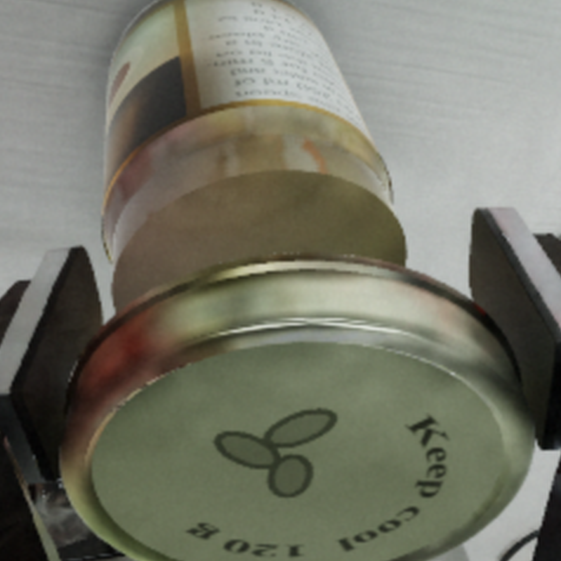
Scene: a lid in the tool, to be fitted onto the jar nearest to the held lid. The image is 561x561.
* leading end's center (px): [293, 418]
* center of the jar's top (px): [263, 284]
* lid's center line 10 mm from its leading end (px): [298, 475]
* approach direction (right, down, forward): [-0.16, -0.62, 0.77]
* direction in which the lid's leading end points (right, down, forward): [-0.03, -0.55, 0.83]
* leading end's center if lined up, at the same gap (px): [298, 451]
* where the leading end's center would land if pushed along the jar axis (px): [258, 249]
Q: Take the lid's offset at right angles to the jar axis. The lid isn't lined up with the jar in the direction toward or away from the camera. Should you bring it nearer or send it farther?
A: Farther
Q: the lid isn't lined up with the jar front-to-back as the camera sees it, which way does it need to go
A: back, away from the camera
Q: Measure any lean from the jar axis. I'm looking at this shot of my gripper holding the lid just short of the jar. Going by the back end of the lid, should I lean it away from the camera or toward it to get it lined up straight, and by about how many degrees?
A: Away from the camera, 6°
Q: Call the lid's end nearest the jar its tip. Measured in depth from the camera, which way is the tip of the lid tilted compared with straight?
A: Away from the camera
